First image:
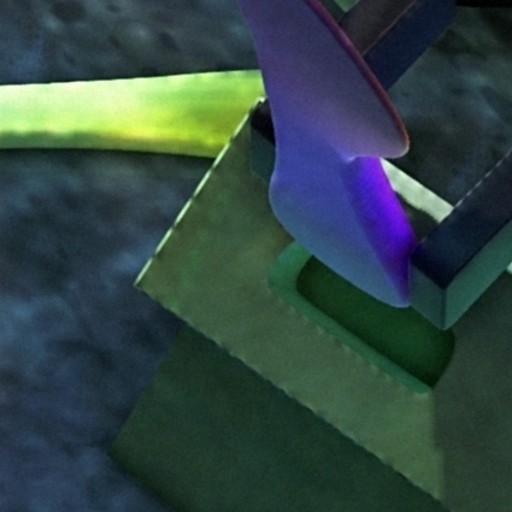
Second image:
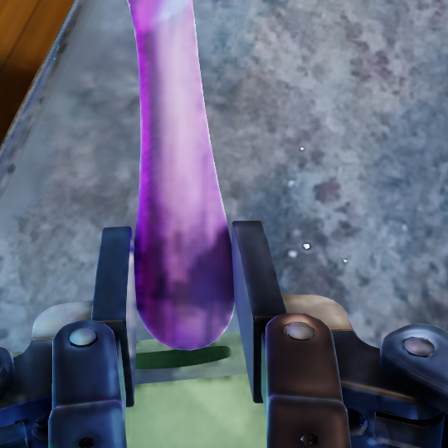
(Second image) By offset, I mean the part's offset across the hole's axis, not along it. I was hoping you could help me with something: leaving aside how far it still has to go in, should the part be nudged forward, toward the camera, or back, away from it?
back

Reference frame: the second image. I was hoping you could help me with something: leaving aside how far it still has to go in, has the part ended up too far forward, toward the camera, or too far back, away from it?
forward

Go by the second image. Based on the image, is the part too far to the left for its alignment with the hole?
No

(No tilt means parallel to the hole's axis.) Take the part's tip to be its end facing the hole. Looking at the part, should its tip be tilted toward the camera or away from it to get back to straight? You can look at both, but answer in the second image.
toward

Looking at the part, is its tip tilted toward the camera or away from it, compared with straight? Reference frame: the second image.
away
